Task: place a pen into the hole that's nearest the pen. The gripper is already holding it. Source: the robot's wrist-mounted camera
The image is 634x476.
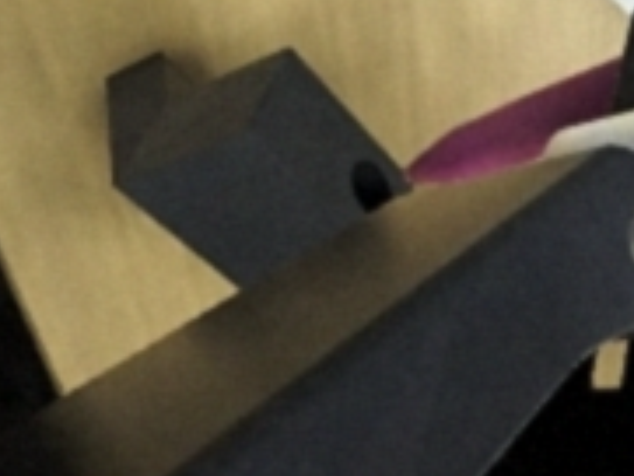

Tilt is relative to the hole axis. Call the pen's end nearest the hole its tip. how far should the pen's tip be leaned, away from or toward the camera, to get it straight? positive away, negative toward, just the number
-12°

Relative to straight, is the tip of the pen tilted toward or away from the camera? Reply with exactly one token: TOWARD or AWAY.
AWAY

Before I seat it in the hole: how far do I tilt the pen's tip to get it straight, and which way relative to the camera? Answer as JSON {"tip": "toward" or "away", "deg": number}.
{"tip": "toward", "deg": 12}

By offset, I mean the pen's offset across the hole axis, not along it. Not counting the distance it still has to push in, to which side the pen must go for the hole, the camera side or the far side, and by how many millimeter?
To the far side, 8.2 mm.
